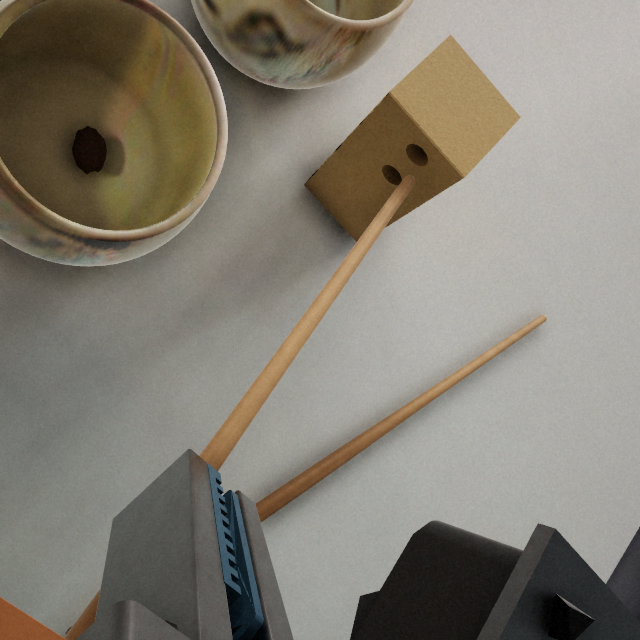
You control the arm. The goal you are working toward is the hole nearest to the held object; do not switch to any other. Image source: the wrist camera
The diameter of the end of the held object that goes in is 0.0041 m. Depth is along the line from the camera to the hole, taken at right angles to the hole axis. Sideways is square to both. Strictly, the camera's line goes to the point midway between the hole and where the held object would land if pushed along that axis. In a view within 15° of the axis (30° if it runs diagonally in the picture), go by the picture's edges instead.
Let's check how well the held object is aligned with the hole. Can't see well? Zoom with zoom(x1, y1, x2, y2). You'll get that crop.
zoom(320, 120, 460, 260)
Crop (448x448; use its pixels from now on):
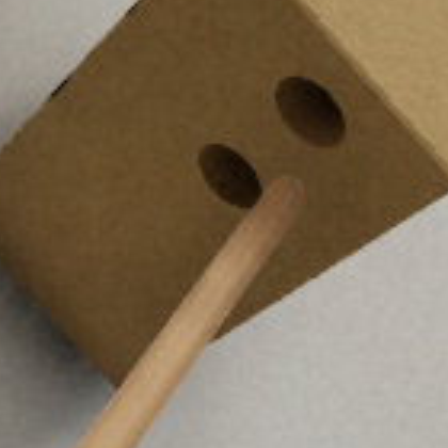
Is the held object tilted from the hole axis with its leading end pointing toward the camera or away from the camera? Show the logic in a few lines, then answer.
If it were straight, the held object would be seen about 56° from end-on
It's seen about 49° from end-on
Its tail end leans 56 - 49 = 7° toward the camera, so its leading end points away from the camera
Answer: Away
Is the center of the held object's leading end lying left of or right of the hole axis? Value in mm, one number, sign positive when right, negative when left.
+3.8
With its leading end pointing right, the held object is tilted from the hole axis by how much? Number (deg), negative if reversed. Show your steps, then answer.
Leading end at (293, 184)
30 mm back along its center line: (146, 391)
If it were straight, that would be at (101, 381)
The difference has a component of 38.4 px right
At about 10.79 px/mm, that's 38.4 / 10.79 = 3.6 mm
Its tail end leans asin(3.6 / 30) = 7° that way, so its leading end points left
Answer: -7
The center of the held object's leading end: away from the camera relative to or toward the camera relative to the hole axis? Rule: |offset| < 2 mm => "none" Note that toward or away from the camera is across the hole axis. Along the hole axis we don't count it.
Away
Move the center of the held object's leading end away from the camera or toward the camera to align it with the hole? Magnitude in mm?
Toward, 4.4 mm
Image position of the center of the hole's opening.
(310, 112)
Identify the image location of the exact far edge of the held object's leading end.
(284, 194)
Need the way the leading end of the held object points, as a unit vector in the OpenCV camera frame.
[0.52, -0.73, 0.44]
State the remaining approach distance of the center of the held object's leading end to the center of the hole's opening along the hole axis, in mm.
4.1 mm
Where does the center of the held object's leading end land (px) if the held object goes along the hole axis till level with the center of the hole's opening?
(318, 159)
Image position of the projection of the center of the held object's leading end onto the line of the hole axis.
(284, 138)
